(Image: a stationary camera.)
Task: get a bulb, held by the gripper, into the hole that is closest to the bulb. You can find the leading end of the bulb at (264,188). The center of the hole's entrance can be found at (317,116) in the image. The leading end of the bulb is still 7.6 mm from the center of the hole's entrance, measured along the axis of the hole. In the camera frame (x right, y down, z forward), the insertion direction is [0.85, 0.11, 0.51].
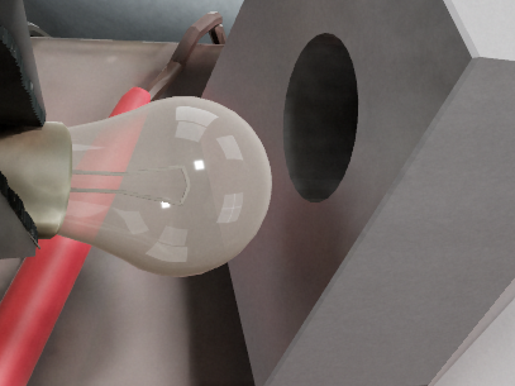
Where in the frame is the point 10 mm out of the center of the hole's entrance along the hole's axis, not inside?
(256,112)

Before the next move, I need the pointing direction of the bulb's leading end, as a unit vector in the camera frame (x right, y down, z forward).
[0.86, 0.12, 0.50]

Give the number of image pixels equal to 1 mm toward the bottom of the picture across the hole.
6.6

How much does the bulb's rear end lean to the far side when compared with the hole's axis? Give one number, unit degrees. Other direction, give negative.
1
